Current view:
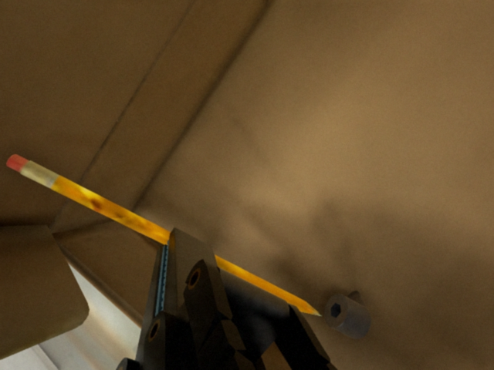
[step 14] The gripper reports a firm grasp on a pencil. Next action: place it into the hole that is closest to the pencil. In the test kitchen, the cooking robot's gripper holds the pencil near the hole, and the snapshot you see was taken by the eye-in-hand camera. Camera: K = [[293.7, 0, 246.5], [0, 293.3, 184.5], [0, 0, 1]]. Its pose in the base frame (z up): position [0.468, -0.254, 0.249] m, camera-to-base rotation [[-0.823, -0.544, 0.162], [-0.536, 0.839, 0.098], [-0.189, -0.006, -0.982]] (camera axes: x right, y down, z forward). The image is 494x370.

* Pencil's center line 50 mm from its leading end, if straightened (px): (260, 285)
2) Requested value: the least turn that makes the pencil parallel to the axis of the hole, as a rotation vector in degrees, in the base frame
[-1, 6, 2]
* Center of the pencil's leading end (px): (321, 315)
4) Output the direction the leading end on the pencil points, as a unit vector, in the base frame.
[-0.86, 0.05, -0.51]
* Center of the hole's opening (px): (335, 310)
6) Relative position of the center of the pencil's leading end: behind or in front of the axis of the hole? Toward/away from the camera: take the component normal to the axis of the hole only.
Behind
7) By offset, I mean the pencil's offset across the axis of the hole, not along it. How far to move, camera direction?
4.4 mm toward the camera.
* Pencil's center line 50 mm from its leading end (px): (265, 287)
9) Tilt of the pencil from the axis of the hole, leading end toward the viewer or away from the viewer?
Away
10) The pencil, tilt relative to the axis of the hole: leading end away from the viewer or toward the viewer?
Away
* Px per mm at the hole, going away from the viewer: 1.1
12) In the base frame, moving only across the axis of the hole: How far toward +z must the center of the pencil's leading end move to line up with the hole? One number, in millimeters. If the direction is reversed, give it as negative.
1.4
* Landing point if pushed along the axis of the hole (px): (327, 318)
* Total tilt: 7 degrees
